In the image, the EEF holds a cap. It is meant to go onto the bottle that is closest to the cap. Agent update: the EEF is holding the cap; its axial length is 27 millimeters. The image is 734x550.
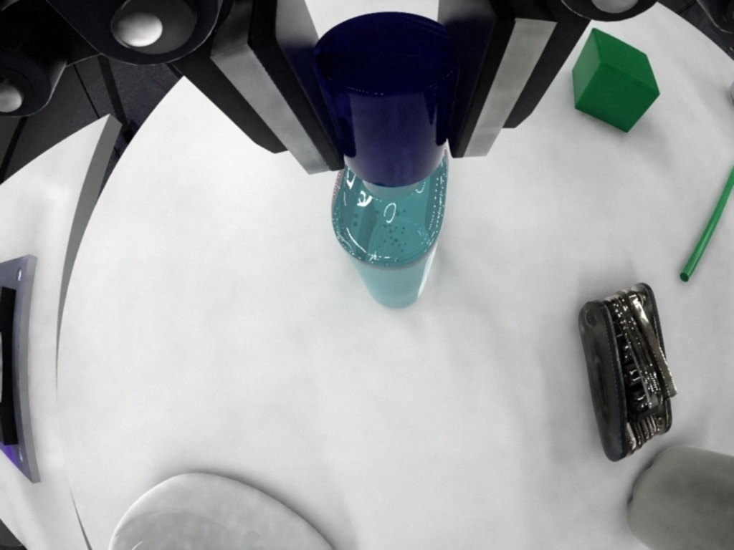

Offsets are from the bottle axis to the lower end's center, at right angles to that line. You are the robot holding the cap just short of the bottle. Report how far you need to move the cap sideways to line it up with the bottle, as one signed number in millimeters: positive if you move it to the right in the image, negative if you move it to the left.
-0.8 mm

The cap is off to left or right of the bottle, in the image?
Right

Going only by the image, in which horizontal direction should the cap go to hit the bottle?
Leftward

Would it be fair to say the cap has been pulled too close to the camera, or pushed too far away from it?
pulled

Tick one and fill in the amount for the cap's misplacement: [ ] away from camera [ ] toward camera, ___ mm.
Toward camera, 1.9 mm
